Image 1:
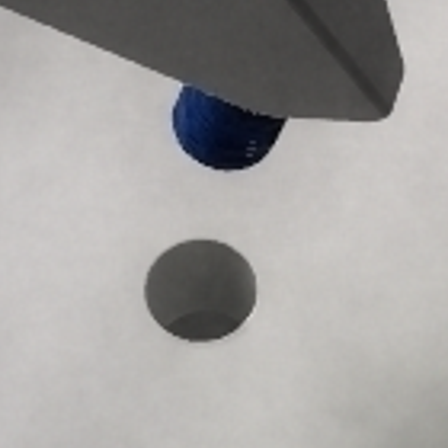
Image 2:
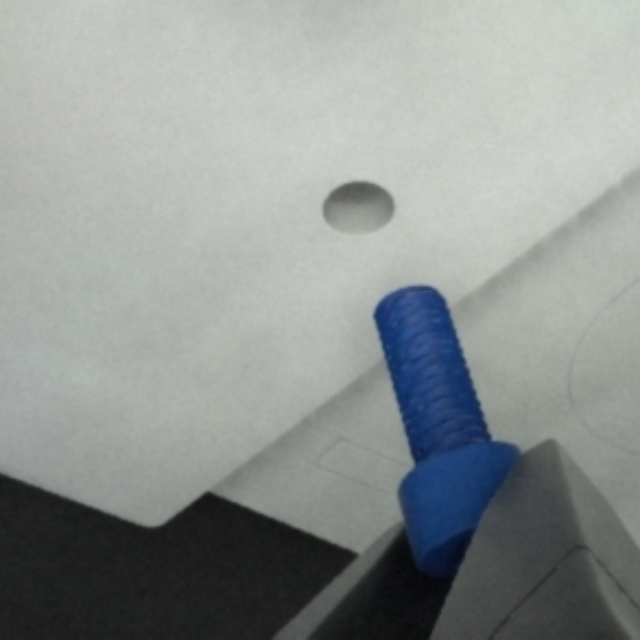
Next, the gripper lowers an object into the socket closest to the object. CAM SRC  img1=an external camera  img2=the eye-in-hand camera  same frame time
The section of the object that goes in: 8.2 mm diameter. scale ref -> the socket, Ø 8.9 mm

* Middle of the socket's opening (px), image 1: [201, 289]
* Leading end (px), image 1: [224, 124]
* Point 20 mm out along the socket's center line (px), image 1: [194, 178]
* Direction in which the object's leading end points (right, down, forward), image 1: [-0.20, 0.41, 0.89]
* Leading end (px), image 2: [409, 306]
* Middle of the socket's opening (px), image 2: [358, 210]
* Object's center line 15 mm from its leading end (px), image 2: [446, 425]
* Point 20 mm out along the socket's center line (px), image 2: [369, 324]
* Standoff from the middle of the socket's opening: 20.1 mm
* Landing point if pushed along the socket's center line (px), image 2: [393, 193]
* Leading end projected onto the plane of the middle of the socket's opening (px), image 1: [229, 239]
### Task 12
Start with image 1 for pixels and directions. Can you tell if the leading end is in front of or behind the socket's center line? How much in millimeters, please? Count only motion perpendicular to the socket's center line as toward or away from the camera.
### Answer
4.5 mm behind
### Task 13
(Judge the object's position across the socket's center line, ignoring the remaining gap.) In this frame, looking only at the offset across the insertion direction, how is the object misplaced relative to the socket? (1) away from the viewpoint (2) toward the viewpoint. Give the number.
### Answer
1
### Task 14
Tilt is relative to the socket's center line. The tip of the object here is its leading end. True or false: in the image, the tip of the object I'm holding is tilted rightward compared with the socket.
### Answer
False
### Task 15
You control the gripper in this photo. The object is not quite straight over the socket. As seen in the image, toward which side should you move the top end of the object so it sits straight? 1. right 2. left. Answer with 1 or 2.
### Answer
2
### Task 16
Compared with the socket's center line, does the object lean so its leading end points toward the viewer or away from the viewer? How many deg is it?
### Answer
3° away
